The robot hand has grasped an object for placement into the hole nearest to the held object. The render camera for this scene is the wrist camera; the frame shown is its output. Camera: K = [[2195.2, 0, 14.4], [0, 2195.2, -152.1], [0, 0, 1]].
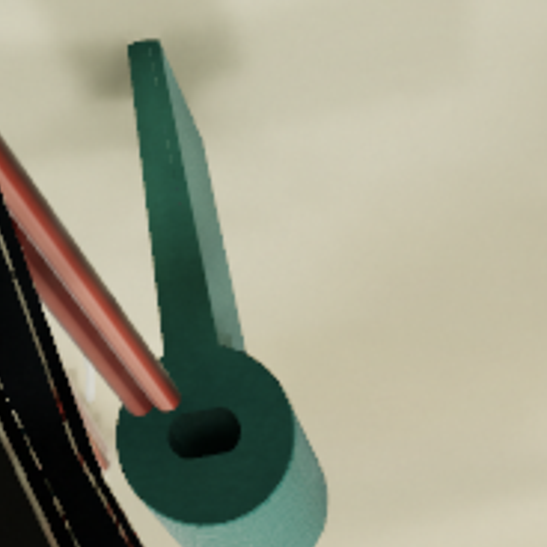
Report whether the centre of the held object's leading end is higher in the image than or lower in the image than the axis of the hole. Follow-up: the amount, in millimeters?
0.4 mm higher
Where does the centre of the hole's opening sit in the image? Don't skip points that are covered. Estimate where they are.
(204, 433)
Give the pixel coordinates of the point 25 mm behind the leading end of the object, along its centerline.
(103, 334)
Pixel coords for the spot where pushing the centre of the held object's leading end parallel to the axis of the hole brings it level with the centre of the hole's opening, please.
(175, 430)
